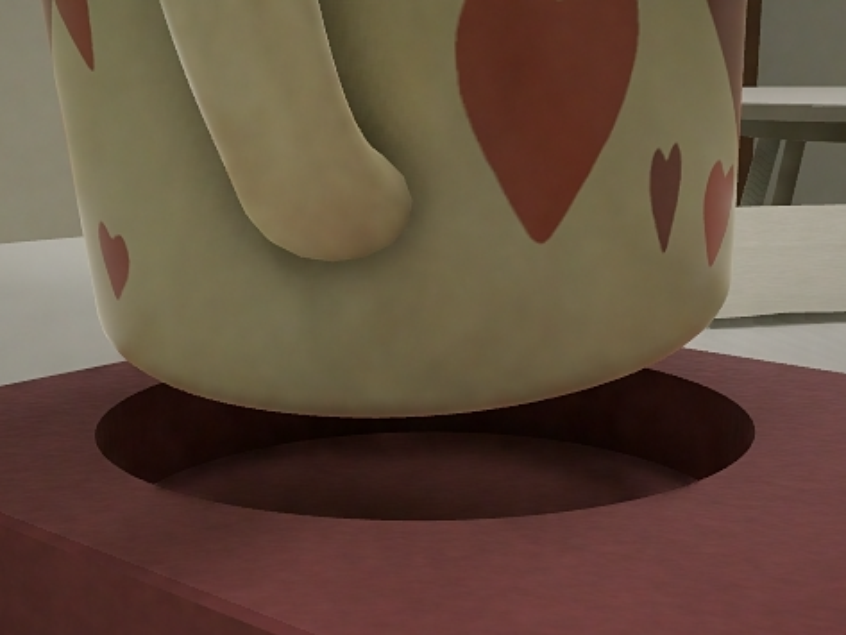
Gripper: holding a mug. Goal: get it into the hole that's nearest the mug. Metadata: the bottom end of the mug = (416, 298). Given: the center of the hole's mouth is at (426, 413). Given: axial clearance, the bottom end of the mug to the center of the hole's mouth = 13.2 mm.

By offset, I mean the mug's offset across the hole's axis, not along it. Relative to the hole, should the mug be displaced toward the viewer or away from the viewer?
Toward the viewer
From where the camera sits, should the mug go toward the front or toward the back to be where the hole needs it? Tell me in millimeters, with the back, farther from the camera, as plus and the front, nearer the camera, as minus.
-9 mm
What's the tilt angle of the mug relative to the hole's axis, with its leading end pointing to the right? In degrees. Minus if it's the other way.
3
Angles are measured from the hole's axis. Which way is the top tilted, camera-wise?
Toward the camera.
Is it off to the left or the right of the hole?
left
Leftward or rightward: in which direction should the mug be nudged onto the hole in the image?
Rightward
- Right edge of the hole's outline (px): (746, 411)
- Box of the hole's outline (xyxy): [95, 346, 755, 520]
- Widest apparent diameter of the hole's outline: 660 px
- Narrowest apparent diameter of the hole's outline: 174 px
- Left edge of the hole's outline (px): (103, 415)
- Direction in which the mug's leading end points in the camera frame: [0.05, 0.90, 0.43]
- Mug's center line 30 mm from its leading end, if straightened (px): (414, 58)
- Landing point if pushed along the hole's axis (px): (417, 396)
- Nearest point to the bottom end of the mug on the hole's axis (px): (425, 310)
